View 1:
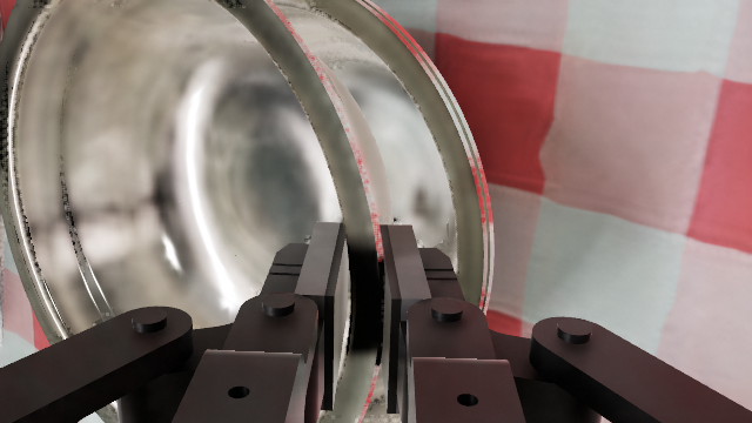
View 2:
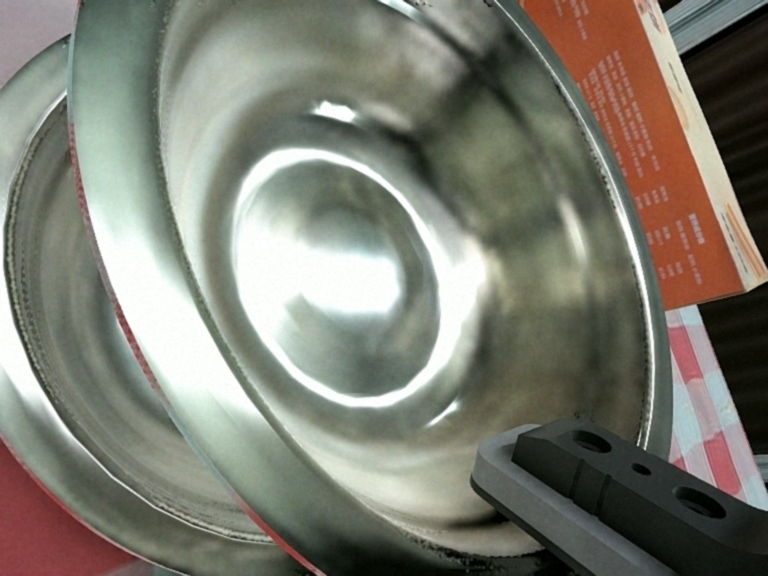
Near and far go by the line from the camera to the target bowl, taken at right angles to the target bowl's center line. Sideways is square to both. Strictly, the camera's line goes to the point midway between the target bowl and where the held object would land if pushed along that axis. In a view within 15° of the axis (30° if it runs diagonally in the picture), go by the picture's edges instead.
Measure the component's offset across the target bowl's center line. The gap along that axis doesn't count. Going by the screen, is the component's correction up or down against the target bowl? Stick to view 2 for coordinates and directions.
The correction is up on the screen.
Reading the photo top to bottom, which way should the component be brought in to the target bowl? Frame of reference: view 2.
Toward the top
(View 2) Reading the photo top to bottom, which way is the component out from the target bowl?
Toward the bottom
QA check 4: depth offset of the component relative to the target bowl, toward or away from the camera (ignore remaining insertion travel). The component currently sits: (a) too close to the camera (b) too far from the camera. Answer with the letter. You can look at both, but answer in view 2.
b
